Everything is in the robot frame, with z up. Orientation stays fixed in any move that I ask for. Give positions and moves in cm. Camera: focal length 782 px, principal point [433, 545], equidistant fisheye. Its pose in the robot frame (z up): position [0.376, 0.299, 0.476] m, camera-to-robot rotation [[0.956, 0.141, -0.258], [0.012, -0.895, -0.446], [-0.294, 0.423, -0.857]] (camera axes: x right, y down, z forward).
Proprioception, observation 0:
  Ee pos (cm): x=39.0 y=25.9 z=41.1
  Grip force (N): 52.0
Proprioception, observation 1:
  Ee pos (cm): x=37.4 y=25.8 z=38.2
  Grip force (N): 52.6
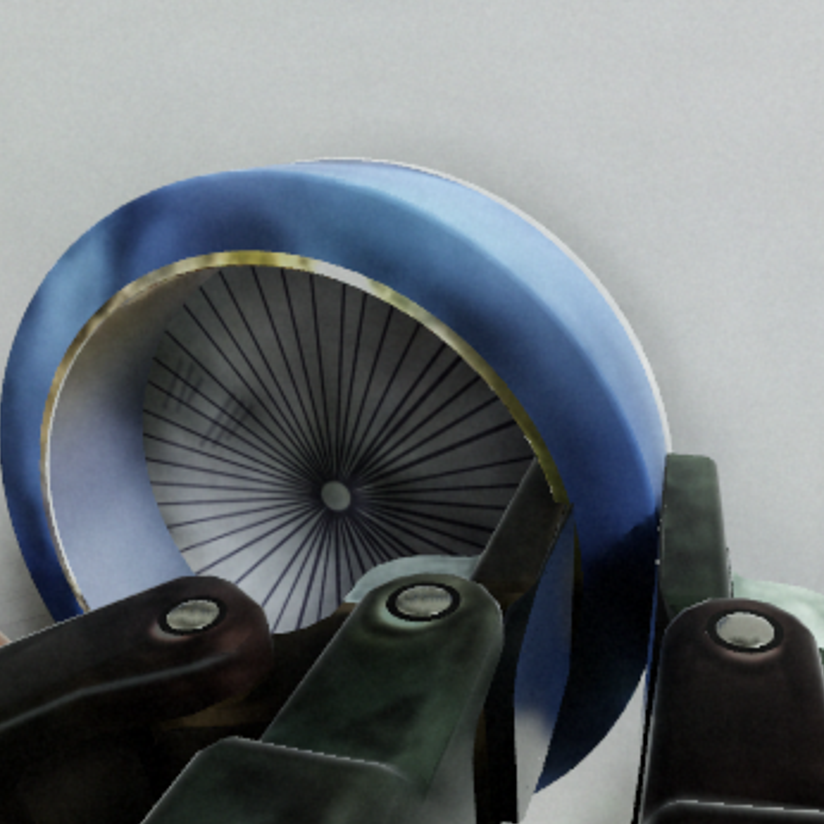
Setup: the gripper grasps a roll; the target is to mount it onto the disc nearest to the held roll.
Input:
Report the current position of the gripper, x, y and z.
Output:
x=37.4 y=25.8 z=38.2
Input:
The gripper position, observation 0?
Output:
x=39.0 y=25.9 z=41.1
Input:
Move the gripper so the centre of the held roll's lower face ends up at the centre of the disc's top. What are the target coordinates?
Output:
x=37.1 y=25.4 z=37.9
